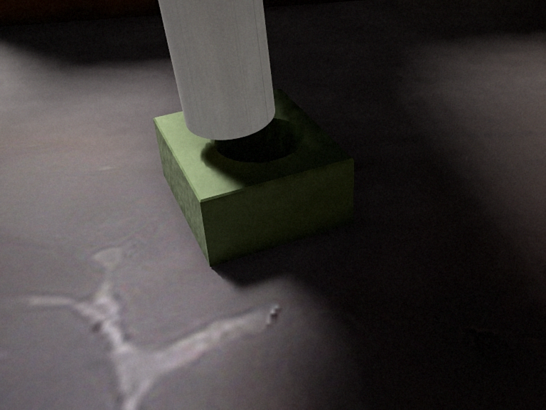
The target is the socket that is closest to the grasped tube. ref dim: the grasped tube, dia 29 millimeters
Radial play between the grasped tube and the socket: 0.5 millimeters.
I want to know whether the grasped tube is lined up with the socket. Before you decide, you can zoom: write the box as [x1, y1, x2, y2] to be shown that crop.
[130, 0, 370, 240]
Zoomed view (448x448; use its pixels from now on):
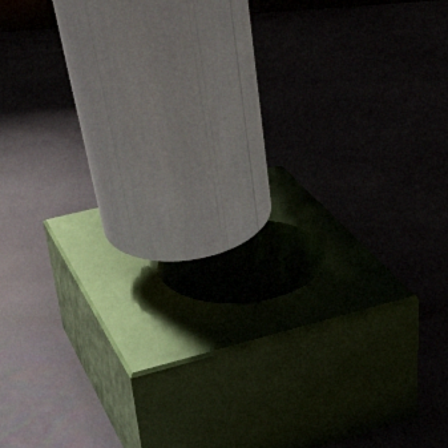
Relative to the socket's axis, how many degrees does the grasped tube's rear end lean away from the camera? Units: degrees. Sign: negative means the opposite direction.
-4
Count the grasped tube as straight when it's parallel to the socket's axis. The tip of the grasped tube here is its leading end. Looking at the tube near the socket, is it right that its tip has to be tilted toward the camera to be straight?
Yes
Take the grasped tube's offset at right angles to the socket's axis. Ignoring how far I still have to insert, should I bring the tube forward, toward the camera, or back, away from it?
I should bring it back.
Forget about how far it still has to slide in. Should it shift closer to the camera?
No
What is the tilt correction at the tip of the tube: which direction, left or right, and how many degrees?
Left, 3°
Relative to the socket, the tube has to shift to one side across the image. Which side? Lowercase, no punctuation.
right
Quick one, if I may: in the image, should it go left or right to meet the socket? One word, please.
right
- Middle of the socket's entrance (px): [241, 259]
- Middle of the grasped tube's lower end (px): [186, 214]
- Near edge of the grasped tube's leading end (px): [190, 259]
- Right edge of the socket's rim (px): [325, 251]
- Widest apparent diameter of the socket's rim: 169 px
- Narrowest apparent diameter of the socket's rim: 83 px
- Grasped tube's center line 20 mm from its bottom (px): [169, 107]
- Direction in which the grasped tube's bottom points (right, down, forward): [0.10, 0.77, 0.63]
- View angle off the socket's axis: 61°
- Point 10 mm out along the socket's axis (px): [237, 208]
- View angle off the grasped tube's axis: 60°
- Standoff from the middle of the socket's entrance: 10.6 mm
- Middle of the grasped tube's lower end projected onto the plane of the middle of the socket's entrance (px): [193, 268]
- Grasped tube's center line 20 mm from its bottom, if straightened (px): [174, 103]
